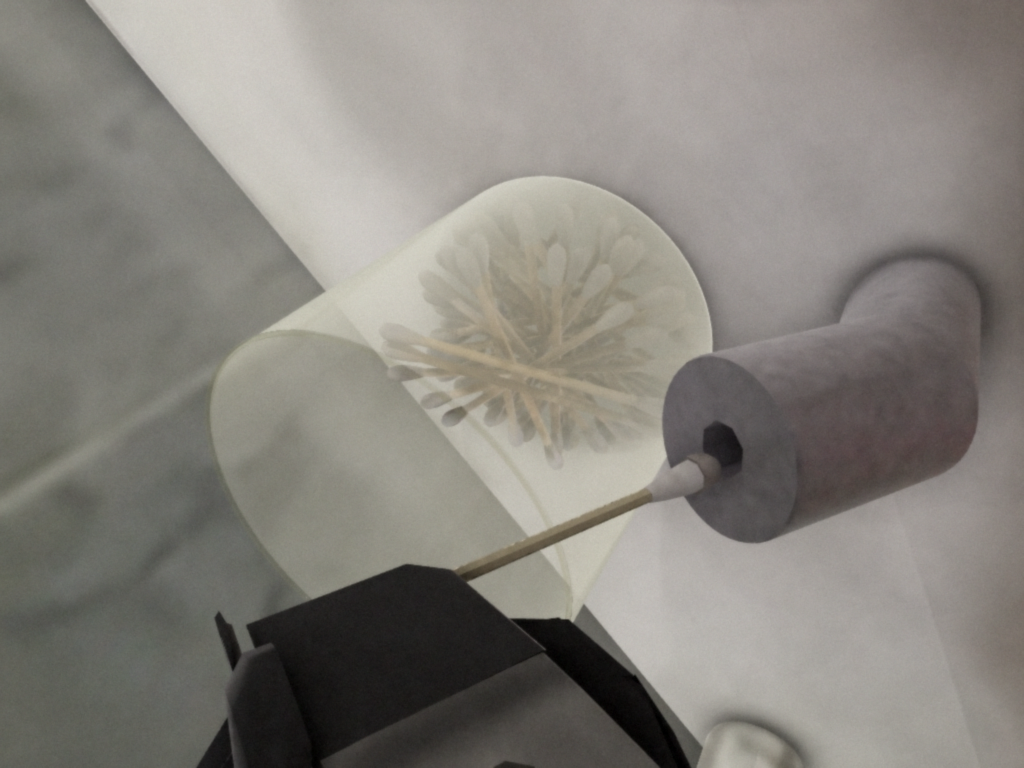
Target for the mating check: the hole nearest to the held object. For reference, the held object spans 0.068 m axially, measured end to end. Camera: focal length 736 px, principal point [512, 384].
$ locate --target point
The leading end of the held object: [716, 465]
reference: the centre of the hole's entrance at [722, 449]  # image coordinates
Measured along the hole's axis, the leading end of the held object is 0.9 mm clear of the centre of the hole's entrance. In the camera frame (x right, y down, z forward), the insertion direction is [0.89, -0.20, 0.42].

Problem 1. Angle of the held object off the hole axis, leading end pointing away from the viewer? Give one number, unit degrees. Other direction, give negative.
1
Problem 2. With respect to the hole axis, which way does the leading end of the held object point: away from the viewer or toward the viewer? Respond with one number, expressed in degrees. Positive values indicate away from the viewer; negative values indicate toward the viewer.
1
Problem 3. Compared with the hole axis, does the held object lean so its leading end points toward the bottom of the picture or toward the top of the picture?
up
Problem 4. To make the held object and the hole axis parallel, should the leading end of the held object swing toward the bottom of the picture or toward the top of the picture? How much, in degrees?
4° down
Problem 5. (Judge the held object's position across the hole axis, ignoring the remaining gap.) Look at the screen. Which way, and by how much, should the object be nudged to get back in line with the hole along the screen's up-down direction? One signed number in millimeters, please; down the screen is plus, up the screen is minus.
-2 mm
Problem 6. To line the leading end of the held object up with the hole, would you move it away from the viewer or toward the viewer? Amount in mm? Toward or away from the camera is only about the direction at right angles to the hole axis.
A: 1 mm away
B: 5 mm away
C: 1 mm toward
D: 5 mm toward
C
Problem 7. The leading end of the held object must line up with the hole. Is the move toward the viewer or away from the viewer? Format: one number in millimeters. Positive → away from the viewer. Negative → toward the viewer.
-1
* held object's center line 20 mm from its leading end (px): [606, 512]
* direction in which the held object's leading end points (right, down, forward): [0.85, -0.26, 0.45]
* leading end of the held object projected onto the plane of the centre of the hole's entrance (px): [720, 464]
